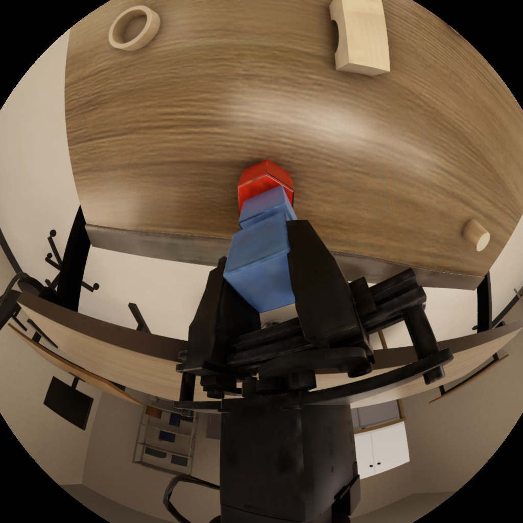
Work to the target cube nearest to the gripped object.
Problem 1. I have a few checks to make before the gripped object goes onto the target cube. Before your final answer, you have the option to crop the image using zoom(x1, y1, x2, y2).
zoom(230, 180, 360, 310)
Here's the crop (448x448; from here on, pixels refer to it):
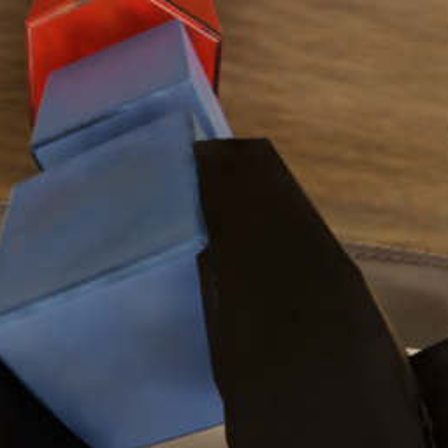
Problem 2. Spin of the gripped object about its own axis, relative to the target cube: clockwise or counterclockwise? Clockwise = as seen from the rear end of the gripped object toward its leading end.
Counterclockwise
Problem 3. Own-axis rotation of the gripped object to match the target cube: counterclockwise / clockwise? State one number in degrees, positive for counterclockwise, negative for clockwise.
-3
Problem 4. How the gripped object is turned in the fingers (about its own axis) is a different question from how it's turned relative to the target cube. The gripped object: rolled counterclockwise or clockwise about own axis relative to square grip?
Clockwise
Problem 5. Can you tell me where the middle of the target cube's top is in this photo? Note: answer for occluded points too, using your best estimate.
x=145, y=189
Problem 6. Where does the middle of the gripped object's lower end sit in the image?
x=142, y=223
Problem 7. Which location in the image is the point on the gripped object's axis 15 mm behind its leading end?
x=142, y=290
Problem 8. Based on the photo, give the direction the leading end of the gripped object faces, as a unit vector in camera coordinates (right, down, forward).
[0.04, -0.65, 0.76]
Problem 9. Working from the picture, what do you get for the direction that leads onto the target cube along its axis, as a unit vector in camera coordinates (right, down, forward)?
[0.03, -0.64, 0.76]
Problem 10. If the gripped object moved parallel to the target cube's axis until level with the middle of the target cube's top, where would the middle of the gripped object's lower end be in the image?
x=142, y=189
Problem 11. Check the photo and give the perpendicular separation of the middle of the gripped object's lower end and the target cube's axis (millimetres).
0.5
